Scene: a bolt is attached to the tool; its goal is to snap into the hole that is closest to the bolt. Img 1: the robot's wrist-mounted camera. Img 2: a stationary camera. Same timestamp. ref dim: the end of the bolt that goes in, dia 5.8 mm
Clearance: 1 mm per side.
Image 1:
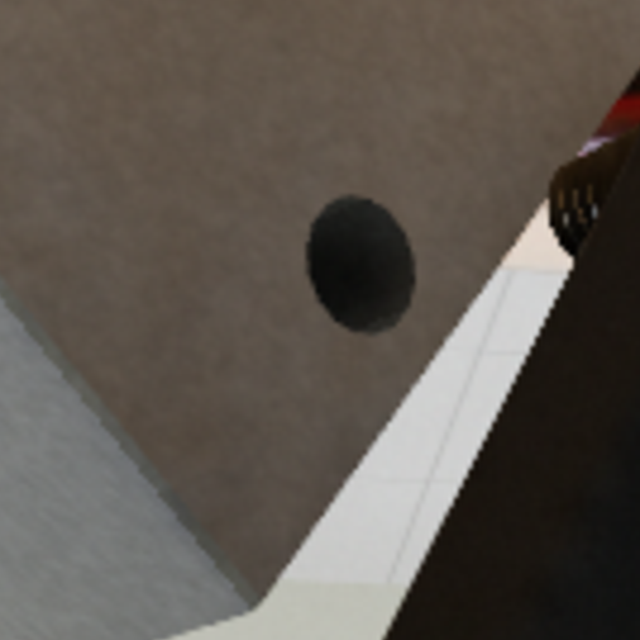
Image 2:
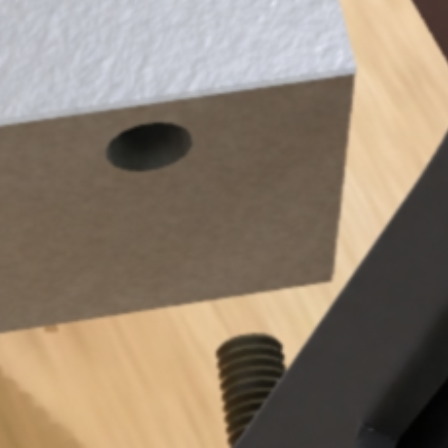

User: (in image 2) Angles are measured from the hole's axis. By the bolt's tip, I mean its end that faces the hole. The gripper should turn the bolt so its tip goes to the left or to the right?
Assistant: So the tip goes to the left.

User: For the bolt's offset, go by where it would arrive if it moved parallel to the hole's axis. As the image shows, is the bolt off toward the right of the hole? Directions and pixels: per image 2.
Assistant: Yes

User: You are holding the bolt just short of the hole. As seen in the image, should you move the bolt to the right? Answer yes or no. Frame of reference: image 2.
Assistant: No

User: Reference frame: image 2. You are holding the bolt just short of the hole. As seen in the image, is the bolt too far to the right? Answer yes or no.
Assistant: Yes
